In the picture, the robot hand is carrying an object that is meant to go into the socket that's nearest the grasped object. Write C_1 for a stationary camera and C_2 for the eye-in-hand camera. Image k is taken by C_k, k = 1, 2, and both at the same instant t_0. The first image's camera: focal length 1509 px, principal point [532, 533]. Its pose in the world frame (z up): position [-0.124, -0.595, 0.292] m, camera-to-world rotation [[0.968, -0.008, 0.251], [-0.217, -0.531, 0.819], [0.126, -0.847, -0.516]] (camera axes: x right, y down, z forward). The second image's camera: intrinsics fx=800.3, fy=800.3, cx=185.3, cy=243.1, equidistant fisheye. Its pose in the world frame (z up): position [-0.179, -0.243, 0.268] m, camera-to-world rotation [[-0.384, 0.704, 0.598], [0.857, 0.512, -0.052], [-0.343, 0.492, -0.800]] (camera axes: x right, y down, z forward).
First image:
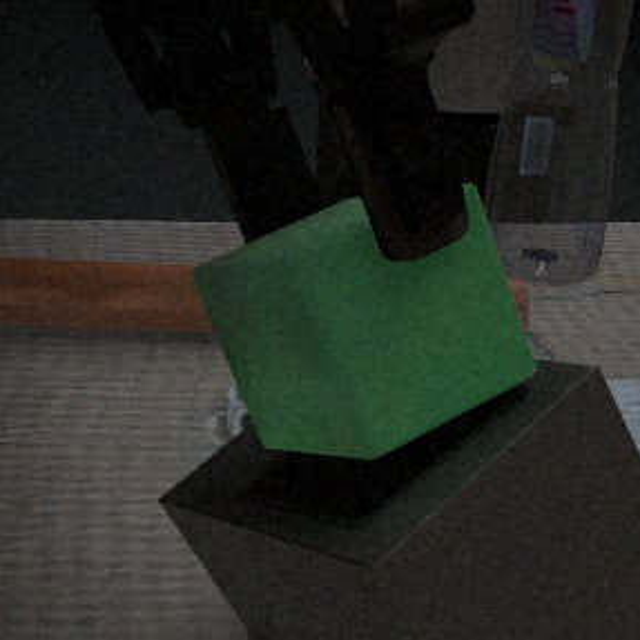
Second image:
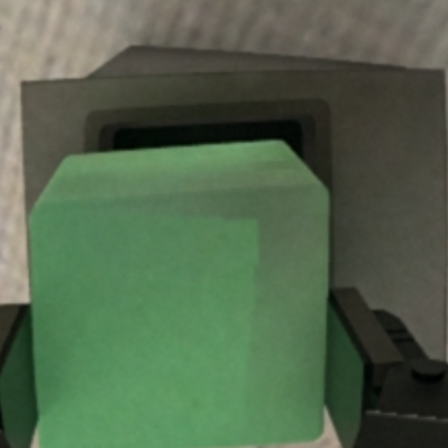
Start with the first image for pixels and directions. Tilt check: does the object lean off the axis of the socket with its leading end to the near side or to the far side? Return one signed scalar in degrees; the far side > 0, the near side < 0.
-8
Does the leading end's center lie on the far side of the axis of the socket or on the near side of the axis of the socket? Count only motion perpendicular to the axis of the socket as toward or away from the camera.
near side
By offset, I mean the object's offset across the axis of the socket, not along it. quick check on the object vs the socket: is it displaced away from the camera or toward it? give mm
toward the camera, 4.1 mm
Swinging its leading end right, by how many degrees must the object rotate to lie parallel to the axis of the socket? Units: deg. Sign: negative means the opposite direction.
9
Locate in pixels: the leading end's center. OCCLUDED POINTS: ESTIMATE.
[398, 412]
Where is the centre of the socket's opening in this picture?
[377, 444]
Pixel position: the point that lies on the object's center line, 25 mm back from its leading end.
[364, 321]
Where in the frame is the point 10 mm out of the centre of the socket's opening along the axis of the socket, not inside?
[359, 413]
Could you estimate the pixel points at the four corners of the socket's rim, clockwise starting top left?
[246, 491], [386, 375], [514, 394], [365, 526]
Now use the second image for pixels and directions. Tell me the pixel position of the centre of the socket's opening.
[202, 223]
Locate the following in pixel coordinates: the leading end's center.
[172, 251]
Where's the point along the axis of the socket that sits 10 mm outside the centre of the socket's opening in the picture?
[202, 226]
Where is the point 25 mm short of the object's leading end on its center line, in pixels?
[174, 287]
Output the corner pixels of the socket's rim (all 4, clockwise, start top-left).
[85, 121], [315, 113], [319, 324], [95, 331]
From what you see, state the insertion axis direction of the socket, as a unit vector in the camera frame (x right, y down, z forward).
[0.03, -0.10, 0.99]
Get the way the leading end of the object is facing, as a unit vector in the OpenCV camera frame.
[-0.04, -0.29, 0.96]
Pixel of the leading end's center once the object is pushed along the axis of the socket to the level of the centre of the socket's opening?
[173, 248]
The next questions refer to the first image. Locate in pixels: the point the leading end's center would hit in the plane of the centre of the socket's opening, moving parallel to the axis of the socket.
[410, 433]
